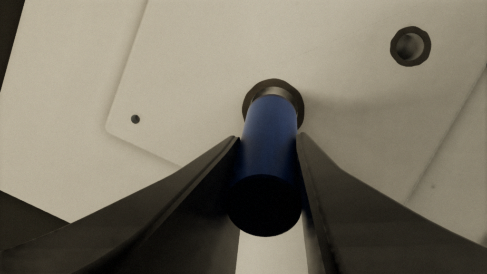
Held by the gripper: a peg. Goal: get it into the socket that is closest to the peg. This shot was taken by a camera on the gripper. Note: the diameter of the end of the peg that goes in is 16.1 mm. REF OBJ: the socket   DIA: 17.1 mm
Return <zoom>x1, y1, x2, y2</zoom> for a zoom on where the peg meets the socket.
<zoom>160, 50, 360, 250</zoom>
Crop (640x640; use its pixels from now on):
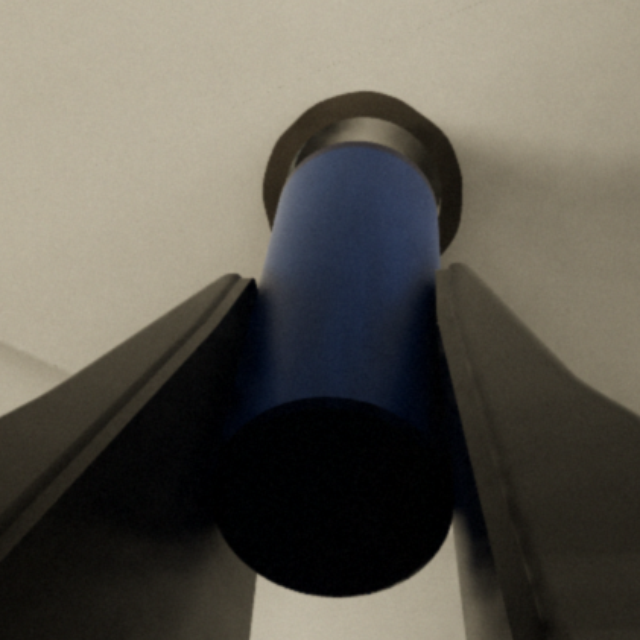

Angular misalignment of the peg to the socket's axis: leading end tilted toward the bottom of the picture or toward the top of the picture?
up

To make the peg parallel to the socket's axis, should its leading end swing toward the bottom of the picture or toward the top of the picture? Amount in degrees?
down, 13.6°

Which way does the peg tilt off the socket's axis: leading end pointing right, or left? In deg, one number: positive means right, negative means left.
-1.1
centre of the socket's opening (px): (362,196)
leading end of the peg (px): (357,214)
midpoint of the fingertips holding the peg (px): (340,305)
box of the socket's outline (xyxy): [284, 117, 441, 272]
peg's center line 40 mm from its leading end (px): (335,423)
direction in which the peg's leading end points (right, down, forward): [0.10, -0.43, 0.90]
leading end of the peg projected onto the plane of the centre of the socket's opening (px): (362,200)
